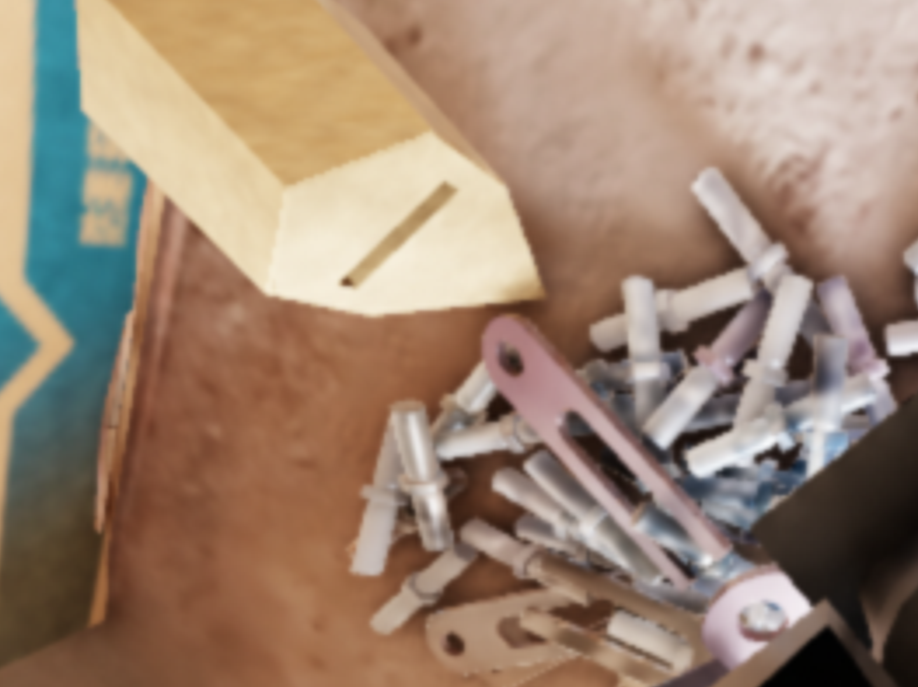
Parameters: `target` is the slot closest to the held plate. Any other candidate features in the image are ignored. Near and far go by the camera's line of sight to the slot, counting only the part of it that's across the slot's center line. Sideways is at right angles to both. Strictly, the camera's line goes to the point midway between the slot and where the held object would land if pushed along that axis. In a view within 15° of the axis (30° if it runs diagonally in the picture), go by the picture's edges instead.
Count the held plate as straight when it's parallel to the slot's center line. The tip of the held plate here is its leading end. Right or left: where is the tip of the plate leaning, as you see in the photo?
left

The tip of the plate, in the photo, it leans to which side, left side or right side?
left

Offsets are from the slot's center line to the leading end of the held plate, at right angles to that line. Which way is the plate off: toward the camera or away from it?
Toward the camera, 13.5 mm.

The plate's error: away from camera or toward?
Toward the camera.

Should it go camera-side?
No.

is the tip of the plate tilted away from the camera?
no
